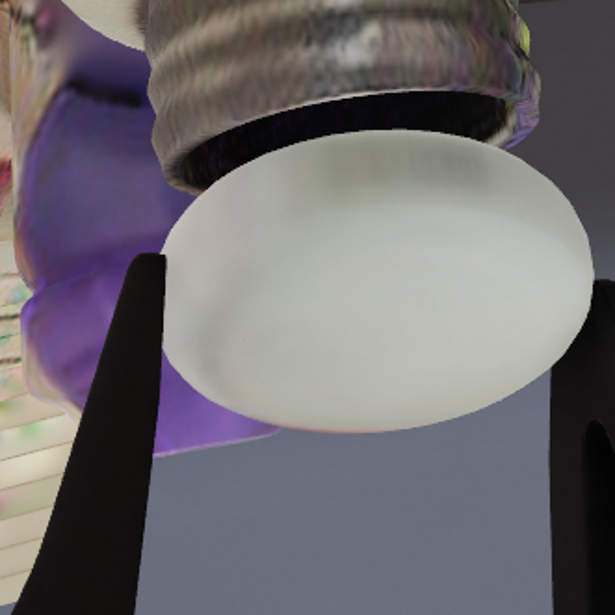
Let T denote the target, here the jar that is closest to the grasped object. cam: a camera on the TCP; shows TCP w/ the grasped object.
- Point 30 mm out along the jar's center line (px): (393, 402)
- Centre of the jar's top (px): (354, 151)
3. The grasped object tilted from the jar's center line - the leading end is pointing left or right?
Right
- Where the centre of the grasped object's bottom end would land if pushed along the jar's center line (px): (355, 150)
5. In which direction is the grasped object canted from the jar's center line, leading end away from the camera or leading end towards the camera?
Away
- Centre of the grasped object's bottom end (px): (369, 239)
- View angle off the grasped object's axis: 57 degrees
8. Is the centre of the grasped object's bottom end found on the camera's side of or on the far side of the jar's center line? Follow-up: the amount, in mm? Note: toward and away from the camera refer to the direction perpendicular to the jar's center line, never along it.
0.1 mm to the camera's side
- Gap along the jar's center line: 11.3 mm
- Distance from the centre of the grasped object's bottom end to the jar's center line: 0.2 mm
